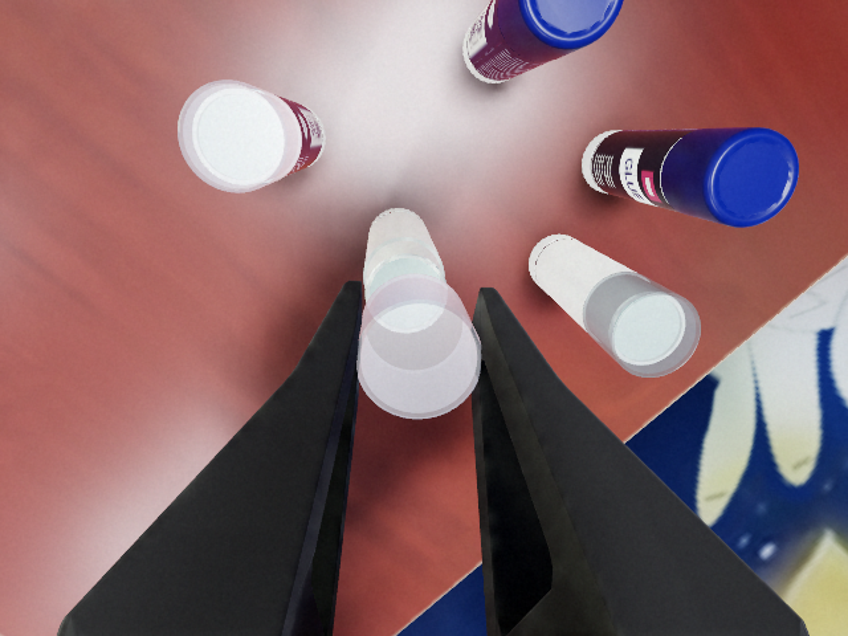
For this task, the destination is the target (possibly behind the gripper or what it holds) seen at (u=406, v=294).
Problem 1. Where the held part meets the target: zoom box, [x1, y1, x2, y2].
[310, 220, 510, 420]
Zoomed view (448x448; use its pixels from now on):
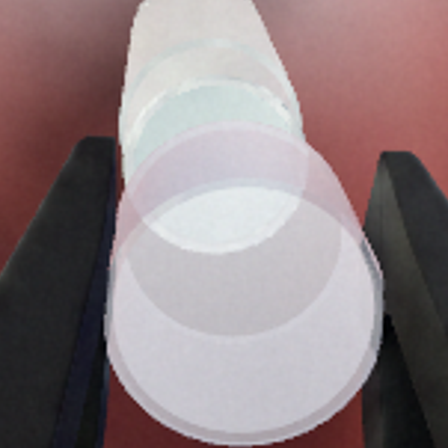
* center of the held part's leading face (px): [233, 235]
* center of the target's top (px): [216, 167]
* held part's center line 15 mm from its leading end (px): [240, 282]
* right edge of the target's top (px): [308, 152]
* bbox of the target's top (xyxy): [123, 75, 308, 254]
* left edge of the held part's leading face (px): [116, 253]
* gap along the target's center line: 20 mm
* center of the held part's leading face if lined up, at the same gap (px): [224, 217]
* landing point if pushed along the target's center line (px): [225, 183]
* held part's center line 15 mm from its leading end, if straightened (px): [242, 286]

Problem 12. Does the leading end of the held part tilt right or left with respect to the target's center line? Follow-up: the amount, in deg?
0.5 degrees right

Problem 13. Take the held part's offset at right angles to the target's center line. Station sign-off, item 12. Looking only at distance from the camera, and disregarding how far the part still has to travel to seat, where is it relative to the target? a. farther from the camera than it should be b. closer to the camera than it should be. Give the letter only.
a

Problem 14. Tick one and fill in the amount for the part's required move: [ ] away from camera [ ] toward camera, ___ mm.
Toward camera, 2 mm
